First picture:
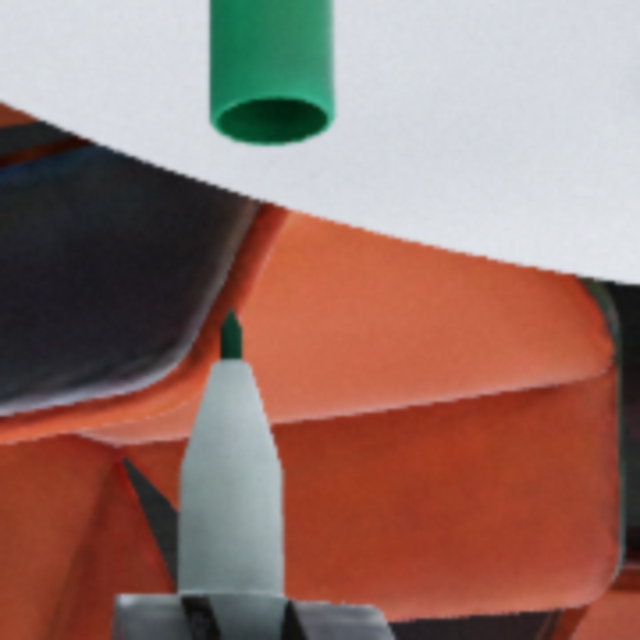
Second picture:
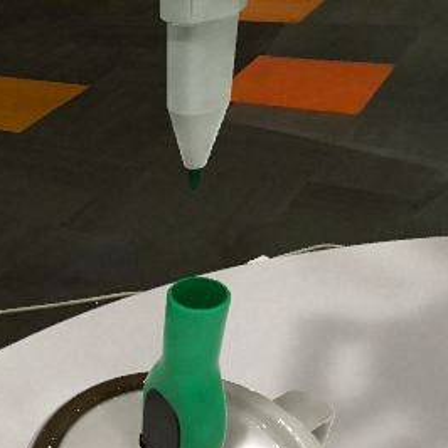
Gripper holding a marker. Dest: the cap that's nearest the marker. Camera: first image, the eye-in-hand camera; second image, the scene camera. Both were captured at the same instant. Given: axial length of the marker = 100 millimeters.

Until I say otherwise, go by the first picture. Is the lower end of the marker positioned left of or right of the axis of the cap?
Left
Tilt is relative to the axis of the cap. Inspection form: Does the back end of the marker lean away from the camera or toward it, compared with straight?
The back end leans 5° away from the camera.
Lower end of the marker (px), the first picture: (231, 305)
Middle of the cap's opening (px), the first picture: (272, 121)
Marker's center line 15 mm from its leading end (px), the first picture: (230, 481)
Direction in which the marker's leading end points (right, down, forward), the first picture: [0.04, -0.98, 0.21]
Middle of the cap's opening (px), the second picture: (198, 293)
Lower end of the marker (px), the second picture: (193, 195)
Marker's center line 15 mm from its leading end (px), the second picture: (198, 94)
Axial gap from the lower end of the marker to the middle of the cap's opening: 16.8 mm
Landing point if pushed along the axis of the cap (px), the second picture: (183, 285)
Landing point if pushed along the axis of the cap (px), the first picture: (230, 122)
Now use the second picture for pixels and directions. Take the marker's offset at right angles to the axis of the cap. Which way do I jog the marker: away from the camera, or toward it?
toward
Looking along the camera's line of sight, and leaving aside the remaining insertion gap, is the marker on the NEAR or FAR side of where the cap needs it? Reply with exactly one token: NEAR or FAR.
FAR
